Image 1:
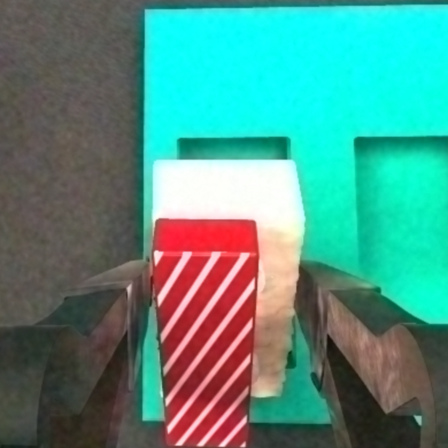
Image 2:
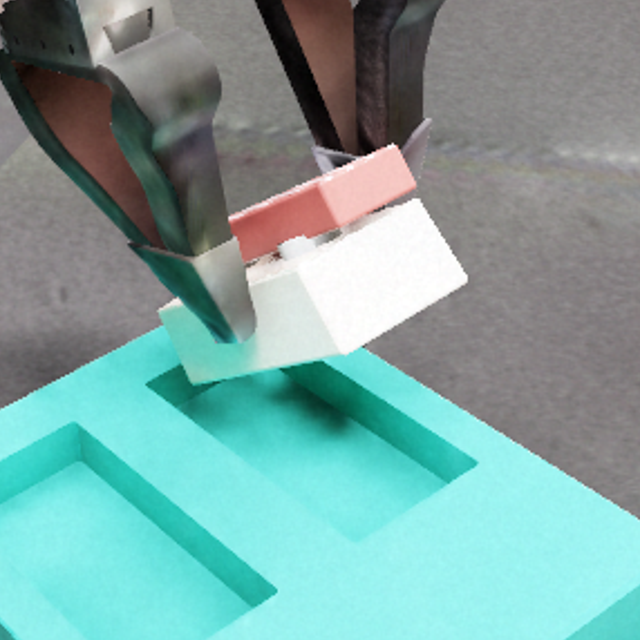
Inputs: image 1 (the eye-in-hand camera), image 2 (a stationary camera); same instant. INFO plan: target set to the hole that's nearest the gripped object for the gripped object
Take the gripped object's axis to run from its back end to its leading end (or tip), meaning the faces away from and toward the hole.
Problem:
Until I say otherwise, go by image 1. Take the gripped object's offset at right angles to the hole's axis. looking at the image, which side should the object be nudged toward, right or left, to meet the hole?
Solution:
right
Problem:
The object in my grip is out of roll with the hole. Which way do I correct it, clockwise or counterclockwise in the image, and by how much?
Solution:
Counterclockwise, by 2°.
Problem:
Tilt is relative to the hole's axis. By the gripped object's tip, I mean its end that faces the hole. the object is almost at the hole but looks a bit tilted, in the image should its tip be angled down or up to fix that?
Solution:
its tip should be angled down.
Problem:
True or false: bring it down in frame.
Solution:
True
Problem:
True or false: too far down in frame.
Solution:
False
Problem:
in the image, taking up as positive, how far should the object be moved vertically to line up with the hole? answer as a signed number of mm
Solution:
-3.2 mm
